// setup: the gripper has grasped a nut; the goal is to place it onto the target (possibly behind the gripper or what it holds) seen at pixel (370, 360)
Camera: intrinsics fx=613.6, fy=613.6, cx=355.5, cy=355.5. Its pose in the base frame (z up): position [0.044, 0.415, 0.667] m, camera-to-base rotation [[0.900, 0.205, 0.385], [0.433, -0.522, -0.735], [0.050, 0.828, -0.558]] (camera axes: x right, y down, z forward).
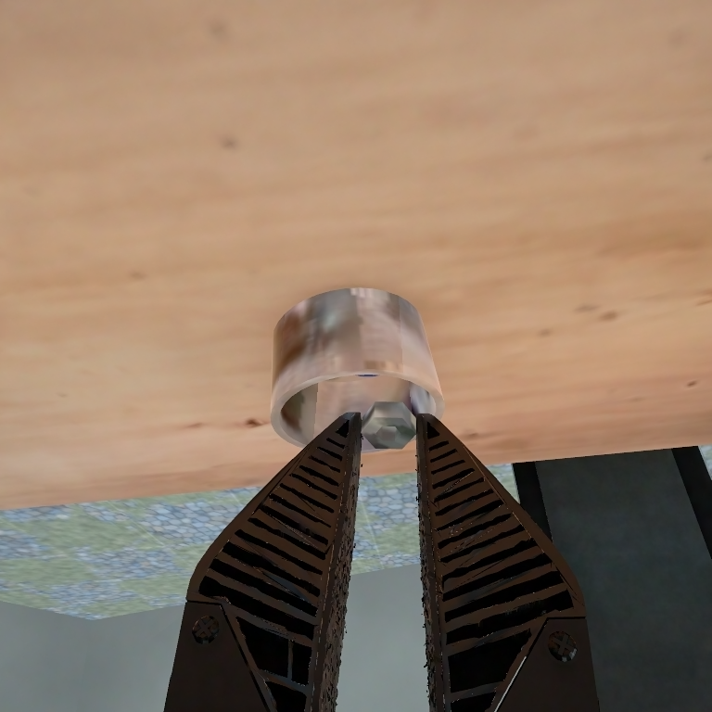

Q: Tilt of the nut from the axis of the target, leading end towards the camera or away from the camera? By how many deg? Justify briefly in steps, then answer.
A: If it were straight, the nut would be seen about 62° from end-on
It's seen about 48° from end-on
Its back end leans 62 - 48 = 14° towards the camera, so its leading end points away from the camera
Answer: away, 14°
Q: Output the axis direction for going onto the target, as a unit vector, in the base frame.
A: [0.00, 0.00, -1.00]
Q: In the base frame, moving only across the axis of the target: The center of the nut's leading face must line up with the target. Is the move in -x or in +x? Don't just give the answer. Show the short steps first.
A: Move right ≈ -3.4 mm, along [0.87, 0.50, 0.00]
Move away from the camera ≈ 0.4 mm, along [0.50, -0.87, 0.00]
x: -3.4 × 0.87 + 0.4 × 0.5 = -2.8 mm
Answer: -x
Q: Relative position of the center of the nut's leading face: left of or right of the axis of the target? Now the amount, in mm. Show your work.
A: Leading end at (389, 417), target at (370, 360)
Gap along the axis ≈ 17.2 mm
Pushed straight on, it lands at (383, 358)
Its miss has a component of 13.1 px right
Scale that way ≈ 3.88 px/mm
Offset = 13.1 / 3.88 = 3.4 mm
Answer: right, 3.4 mm
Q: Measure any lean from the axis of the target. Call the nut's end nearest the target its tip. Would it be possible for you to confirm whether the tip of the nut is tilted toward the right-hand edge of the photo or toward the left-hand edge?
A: It is tilted toward the right-hand edge.
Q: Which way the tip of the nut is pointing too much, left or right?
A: It points too much to the right.
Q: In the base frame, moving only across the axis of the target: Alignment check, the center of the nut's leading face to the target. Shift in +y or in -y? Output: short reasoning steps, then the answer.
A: Move right ≈ -3.4 mm, along [0.87, 0.50, 0.00]
Move away from the camera ≈ 0.4 mm, along [0.50, -0.87, 0.00]
y: -3.4 × 0.5 + 0.4 × -0.87 = -2.0 mm
Answer: -y
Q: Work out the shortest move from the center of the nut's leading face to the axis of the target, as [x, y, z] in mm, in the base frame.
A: [-2.7, -2.0, 0.0]
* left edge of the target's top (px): (339, 363)
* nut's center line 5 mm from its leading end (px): (388, 433)
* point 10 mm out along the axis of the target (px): (373, 394)
